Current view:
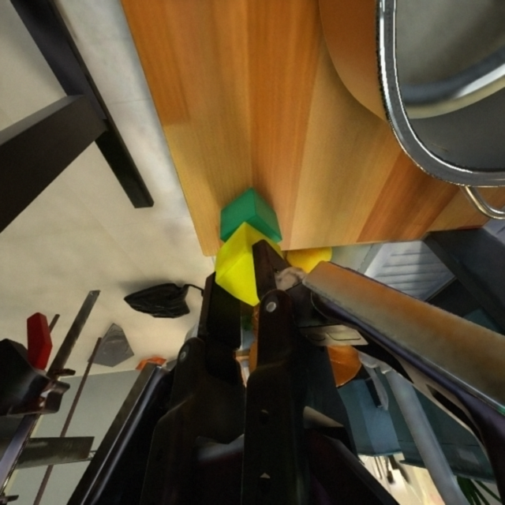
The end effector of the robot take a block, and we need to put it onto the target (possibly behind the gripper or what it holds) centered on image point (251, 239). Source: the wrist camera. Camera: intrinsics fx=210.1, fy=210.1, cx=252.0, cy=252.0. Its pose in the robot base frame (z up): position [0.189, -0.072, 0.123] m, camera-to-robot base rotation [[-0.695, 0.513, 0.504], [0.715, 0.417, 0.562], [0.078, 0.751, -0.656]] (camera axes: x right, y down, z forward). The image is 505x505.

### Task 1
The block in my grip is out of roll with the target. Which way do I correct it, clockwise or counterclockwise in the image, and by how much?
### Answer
Clockwise, by 11°.
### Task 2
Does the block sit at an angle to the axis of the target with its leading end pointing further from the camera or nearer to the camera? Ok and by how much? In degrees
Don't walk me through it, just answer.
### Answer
Further, 13°
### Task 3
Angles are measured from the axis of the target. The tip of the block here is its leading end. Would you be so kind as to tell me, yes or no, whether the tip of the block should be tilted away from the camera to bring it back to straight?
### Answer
No
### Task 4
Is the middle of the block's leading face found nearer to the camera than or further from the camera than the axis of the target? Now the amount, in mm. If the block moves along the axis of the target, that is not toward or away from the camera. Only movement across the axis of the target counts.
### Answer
Further, 3.8 mm
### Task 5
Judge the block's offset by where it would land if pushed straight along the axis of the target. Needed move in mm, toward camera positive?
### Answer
3.8 mm
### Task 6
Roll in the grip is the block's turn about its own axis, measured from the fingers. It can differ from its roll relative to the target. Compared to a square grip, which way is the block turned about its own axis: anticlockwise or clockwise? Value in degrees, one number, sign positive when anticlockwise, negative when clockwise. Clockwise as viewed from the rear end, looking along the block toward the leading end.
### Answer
12
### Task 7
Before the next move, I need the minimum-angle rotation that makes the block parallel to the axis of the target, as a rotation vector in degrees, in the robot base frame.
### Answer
[-10, 8, 0]
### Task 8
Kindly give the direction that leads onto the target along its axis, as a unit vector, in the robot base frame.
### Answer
[0.00, 0.00, -1.00]
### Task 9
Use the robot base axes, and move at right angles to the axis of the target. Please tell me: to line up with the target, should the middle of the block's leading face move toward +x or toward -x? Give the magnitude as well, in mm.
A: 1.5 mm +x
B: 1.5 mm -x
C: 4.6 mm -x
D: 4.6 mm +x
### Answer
C
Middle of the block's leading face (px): (248, 249)
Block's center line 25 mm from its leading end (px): (250, 276)
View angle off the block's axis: 35°
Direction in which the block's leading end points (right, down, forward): [-0.06, -0.59, 0.80]
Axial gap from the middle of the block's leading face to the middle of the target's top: 4.4 mm
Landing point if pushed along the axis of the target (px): (247, 244)
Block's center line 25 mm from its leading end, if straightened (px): (251, 282)
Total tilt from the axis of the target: 13°
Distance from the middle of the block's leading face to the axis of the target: 4.7 mm
